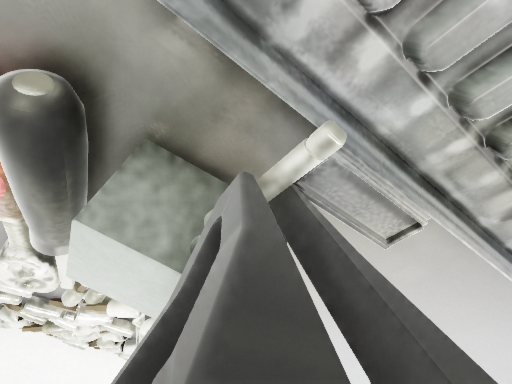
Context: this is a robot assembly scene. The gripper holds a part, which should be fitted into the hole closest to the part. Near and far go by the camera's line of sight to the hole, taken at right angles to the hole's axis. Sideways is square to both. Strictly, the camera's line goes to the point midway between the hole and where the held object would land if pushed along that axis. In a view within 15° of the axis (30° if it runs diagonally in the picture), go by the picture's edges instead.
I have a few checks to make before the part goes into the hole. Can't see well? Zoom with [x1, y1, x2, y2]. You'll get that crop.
[160, 80, 360, 280]
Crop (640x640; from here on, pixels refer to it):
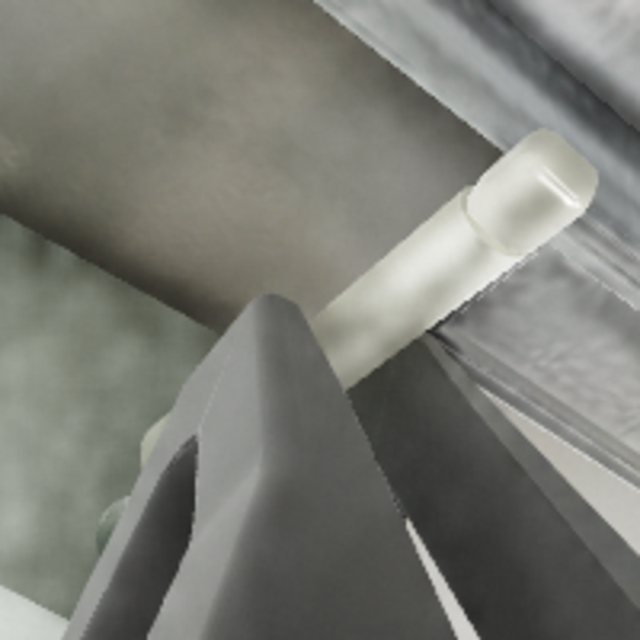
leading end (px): (183, 471)
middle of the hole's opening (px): (170, 552)
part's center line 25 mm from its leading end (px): (314, 361)
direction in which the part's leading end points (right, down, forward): [-0.54, 0.46, 0.70]
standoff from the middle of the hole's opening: 1.7 mm
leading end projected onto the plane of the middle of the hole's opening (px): (177, 479)

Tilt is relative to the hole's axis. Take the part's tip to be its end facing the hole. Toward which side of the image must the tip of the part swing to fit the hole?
Right

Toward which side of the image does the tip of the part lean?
Left

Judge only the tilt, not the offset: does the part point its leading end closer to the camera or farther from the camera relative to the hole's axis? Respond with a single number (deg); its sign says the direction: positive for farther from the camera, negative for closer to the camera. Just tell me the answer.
2

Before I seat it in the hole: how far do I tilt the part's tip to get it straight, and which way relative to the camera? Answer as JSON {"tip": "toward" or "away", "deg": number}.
{"tip": "toward", "deg": 2}

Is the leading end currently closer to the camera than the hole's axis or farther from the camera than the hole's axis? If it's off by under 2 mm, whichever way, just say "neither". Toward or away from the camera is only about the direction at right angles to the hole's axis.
farther
